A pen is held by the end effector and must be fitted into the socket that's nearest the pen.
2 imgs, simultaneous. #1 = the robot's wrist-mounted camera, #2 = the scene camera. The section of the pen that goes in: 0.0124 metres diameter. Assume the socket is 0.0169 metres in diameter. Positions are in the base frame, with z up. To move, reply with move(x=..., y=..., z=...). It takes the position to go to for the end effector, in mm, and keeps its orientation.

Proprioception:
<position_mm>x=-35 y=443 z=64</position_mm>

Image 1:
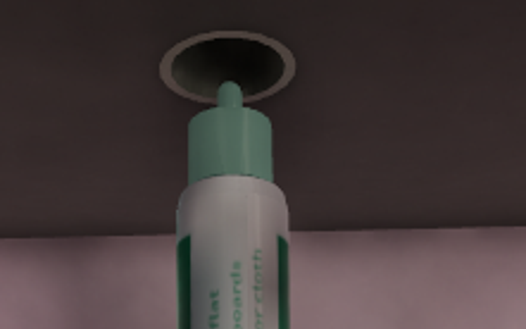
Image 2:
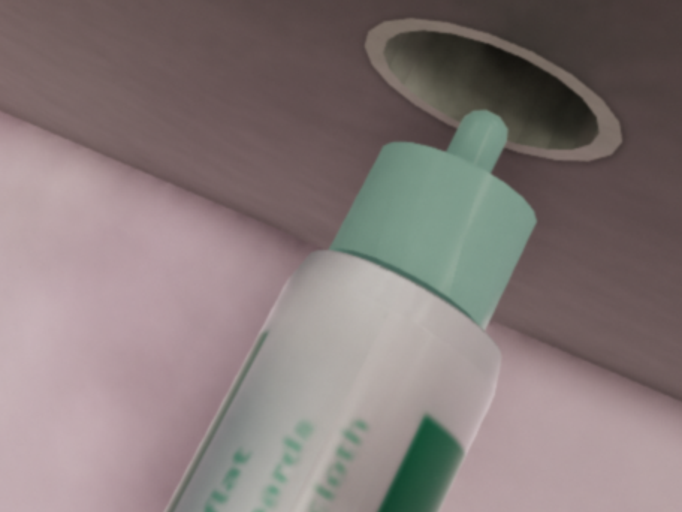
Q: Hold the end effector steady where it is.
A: move(x=-35, y=443, z=64)
